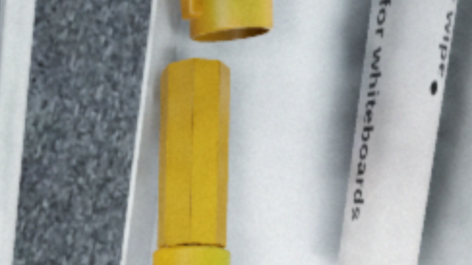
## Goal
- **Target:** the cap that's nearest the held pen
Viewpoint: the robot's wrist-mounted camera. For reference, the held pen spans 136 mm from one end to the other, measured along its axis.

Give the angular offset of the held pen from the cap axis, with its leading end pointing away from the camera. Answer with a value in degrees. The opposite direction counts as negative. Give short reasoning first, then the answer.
If it were straight, the held pen would be seen about 84° from end-on
It's seen about 70° from end-on
Its back end leans 84 - 70 = 14° towards the camera, so its leading end points away from the camera
=> 14

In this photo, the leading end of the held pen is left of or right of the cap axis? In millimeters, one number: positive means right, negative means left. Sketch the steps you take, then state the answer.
Leading end at [195, 71], cap at [231, 34]
Gap along the axis ≈ 6.0 mm
Pushed straight in, it lands at [194, 39]
Its miss has a component of 37.1 px left
Scale that way ≈ 5.16 px/mm
Offset = 37.1 / 5.16 = 7.2 mm
=> -7.2

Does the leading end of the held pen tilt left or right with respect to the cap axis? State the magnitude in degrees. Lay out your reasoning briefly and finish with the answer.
Leading end at [195, 71]
30 mm back along its center line: [192, 220]
If it were straight, that would be at [200, 221]
The difference has a component of 7.6 px left
At about 4.91 px/mm, that's 7.6 / 4.91 = 1.5 mm
Its back end leans asin(1.5 / 30) = 3° that way, so its leading end points right
=> Right, 3°
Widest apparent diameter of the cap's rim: 77 px
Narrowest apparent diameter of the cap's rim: 11 px
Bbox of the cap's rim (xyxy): [193, 27, 269, 41]
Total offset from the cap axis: 7.2 mm
